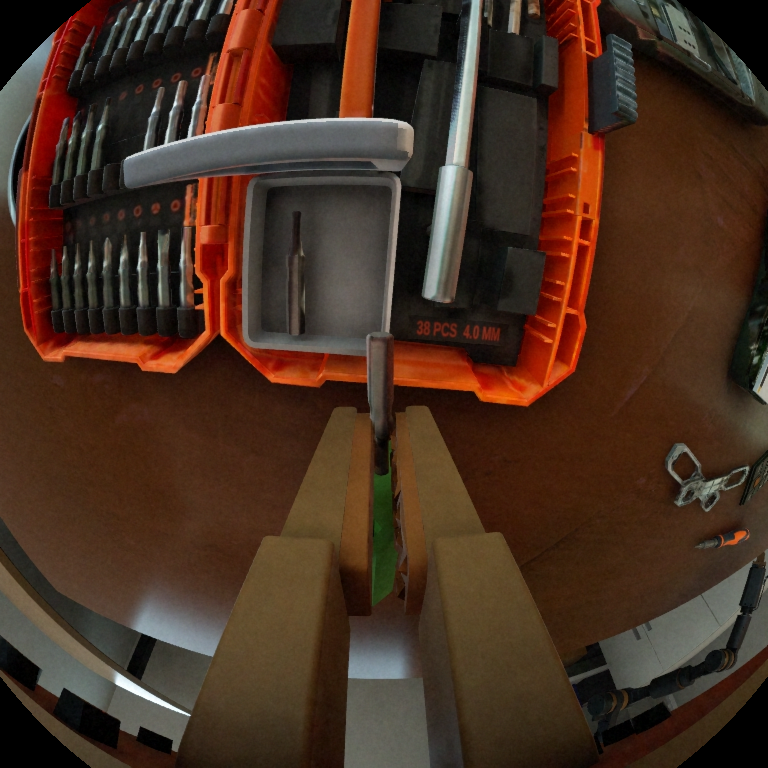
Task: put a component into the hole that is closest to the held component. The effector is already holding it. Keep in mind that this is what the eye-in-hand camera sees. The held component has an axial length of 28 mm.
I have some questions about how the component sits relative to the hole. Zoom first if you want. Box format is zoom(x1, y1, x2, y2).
zoom(230, 330, 510, 610)
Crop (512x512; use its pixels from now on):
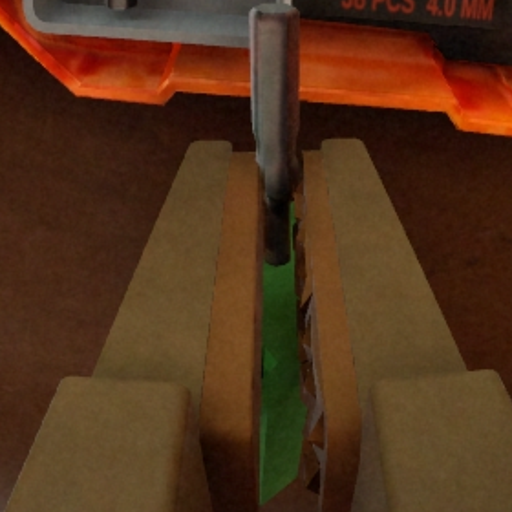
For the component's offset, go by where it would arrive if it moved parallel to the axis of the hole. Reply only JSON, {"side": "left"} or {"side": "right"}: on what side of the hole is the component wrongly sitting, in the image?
{"side": "right"}
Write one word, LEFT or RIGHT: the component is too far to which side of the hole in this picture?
RIGHT
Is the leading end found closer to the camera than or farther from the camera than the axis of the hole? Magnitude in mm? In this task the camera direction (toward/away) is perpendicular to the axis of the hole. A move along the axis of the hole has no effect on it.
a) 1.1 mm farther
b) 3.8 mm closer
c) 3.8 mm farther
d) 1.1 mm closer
c
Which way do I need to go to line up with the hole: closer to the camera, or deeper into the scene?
Closer to the camera.
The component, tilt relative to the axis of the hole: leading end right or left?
right
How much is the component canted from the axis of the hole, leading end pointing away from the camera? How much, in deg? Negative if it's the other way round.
-0.3
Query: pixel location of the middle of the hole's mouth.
(251, 361)
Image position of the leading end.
(277, 260)
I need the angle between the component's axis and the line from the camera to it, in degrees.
51.6 degrees
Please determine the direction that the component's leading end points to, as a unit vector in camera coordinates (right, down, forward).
[0.01, 0.92, 0.39]
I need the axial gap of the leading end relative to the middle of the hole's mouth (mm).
12.7 mm
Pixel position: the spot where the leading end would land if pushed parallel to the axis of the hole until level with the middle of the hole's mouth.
(271, 340)
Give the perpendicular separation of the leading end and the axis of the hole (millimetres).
4.4 mm
